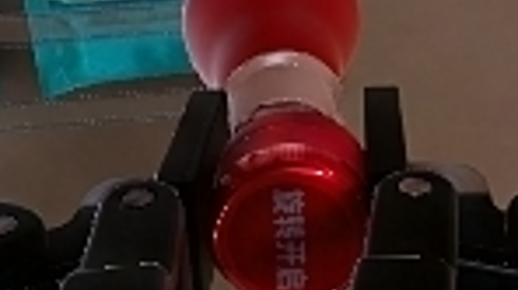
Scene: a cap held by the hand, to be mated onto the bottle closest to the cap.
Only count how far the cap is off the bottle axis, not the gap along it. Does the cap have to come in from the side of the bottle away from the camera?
No
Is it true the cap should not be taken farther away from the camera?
No
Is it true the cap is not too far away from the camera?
Yes
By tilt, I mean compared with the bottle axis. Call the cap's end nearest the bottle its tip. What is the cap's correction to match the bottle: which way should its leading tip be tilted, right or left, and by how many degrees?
Left, 5.3 degrees
